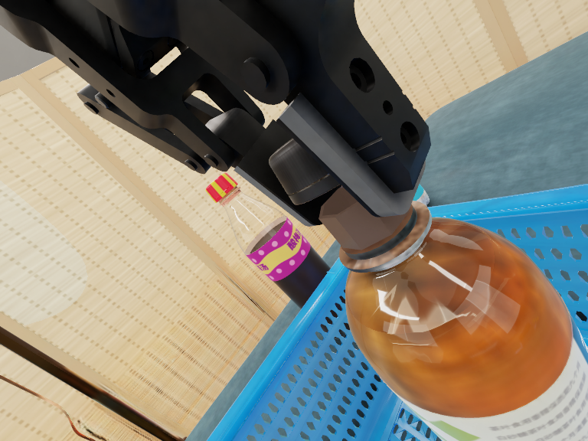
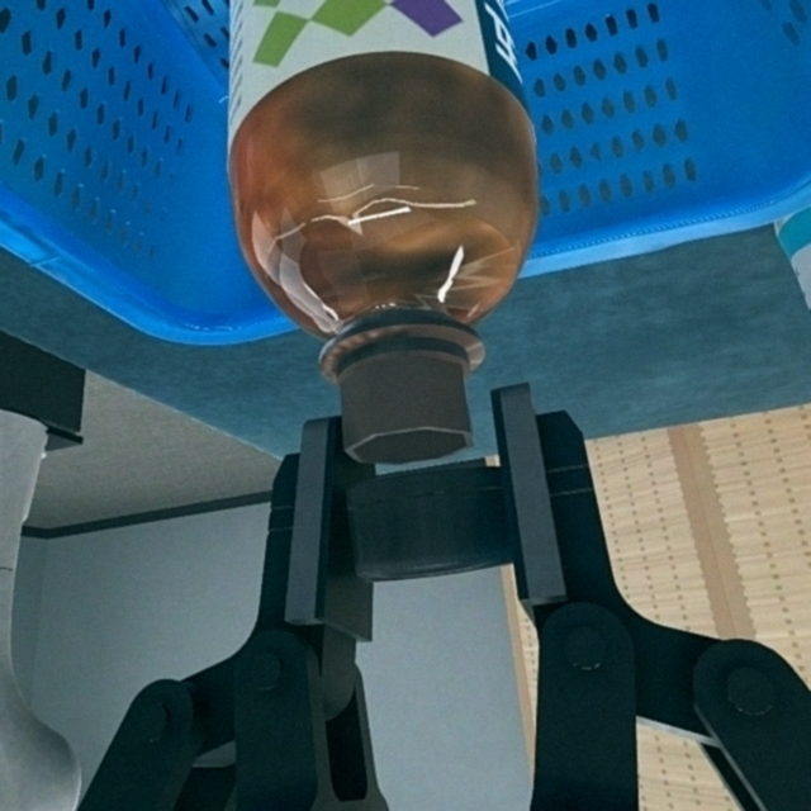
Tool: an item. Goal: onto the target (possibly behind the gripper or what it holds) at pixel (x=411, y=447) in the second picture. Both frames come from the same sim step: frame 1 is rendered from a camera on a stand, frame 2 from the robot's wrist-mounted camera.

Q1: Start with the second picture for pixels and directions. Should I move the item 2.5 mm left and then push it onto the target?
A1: Not yet. Tilt the item's tail end 7° towards the camera, pivoting on its leading end. Then make that move, and slide it straight on.
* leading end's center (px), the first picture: (333, 178)
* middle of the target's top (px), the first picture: (349, 193)
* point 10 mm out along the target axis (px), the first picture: (330, 168)
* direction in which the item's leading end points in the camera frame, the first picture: [0.55, 0.81, 0.20]
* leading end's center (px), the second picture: (428, 479)
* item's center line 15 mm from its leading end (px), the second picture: (439, 564)
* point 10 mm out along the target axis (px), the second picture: (416, 501)
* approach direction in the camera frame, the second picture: [-0.09, -0.94, 0.34]
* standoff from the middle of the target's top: 6.2 mm
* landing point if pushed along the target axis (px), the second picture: (424, 446)
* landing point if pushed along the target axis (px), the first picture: (345, 193)

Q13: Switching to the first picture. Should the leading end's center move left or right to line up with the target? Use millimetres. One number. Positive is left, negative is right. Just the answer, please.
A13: -1.0

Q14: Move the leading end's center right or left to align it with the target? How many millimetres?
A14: right, 1.0 mm
